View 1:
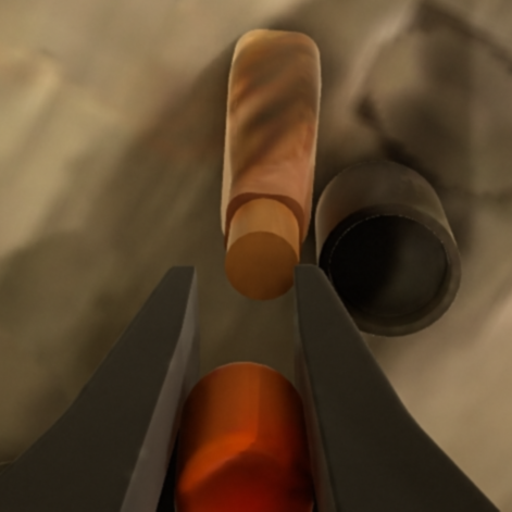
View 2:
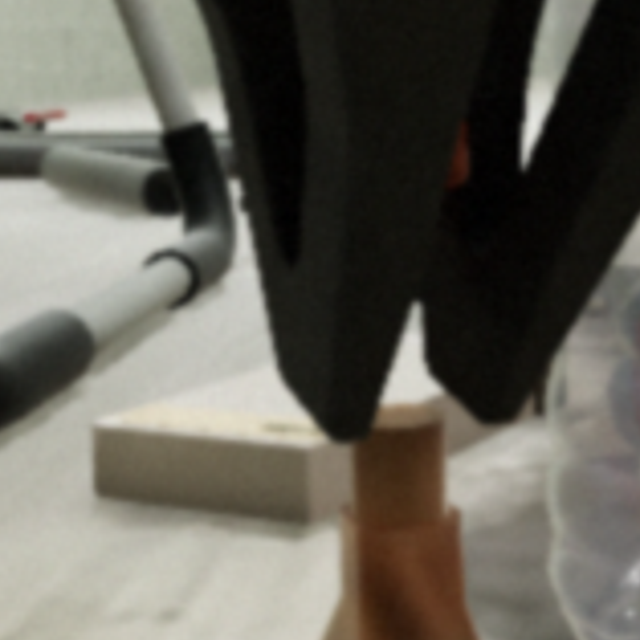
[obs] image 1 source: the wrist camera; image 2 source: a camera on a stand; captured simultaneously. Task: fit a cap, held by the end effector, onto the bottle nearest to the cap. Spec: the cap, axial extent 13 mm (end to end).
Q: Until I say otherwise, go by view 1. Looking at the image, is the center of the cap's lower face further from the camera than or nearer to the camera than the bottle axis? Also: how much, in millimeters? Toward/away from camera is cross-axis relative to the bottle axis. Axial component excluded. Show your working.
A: View 1: leading end at x=243, y=418, bottle at x=261, y=266
View 2: leading end at x=400, y=188, bottle at x=397, y=415
Let g be the gap along the axis, d the offset away from view 1's camera, and s the offset to the right in view 1
s ≈ -0.6 mm
In view 1 it looks 14.4 mm out along the axis: 0.48 g + 0.88 d = 14.4
In view 2 it looks 20.6 mm out along the axis: 0.97 g - 0.24 d + 0.08 s = 20.6
Solving: g = 22.3 mm, d = 4.2 mm
Answer: 4.2 mm further

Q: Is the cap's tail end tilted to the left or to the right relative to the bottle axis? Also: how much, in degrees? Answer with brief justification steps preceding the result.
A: Leading end at x=243, y=418
10 mm back along its center line: x=243, y=483
If it were straight, that would be at x=237, y=495
The difference has a component of 5.5 px to the right
At about 11.33 px/mm, that's 5.5 / 11.33 = 0.5 mm
Its tail end leans asin(0.5 / 10) = 3° that way, so its leading end points to the left
Answer: 3° right

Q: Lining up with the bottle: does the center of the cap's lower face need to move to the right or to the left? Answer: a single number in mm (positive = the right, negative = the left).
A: 0.6

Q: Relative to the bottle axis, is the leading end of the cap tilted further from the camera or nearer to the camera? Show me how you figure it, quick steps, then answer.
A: Leading end at x=243, y=418
10 mm back along its center line: x=243, y=483
If it were straight, that would be at x=237, y=495
The difference has a component of 12.4 px nearer to the camera
At about 10.06 px/mm, that's 12.4 / 10.06 = 1.2 mm
Its tail end leans asin(1.2 / 10) = 7° that way, so its leading end points further from the camera
Answer: Further
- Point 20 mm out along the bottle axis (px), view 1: x=254, y=366
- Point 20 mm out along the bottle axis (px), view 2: x=392, y=208
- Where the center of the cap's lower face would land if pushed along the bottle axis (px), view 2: x=406, y=426
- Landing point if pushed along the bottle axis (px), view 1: x=254, y=296
